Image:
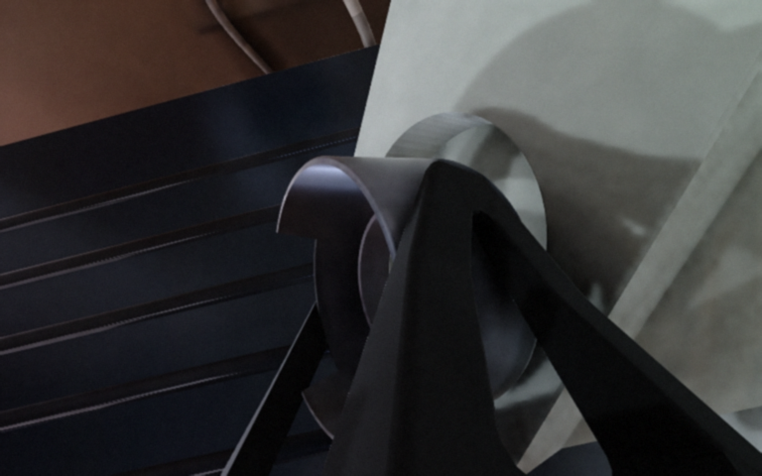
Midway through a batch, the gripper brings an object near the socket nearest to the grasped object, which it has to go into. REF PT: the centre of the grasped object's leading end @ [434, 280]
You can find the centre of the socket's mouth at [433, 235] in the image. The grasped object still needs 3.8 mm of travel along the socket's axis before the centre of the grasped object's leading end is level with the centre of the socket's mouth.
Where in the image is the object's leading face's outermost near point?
[541, 279]

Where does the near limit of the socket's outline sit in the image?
[545, 217]

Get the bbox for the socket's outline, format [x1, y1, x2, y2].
[365, 112, 546, 356]

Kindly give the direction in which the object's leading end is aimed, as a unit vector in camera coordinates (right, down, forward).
[0.83, -0.07, 0.56]

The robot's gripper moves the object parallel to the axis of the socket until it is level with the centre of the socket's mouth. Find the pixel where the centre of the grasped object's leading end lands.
[442, 279]

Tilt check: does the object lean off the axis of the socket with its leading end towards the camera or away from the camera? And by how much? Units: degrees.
towards, 3°

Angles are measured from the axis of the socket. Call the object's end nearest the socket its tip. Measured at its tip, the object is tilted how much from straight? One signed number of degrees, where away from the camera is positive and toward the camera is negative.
-3°

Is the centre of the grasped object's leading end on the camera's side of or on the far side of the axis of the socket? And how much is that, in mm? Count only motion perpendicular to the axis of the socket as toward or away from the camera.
camera's side, 2.0 mm

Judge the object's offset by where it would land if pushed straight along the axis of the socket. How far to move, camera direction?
2.0 mm away from the camera.

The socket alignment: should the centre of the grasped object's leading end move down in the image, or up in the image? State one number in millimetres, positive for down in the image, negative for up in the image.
-13.8

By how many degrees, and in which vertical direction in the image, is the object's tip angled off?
2° up

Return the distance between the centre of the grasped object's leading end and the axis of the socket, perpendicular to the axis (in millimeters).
14.0 mm
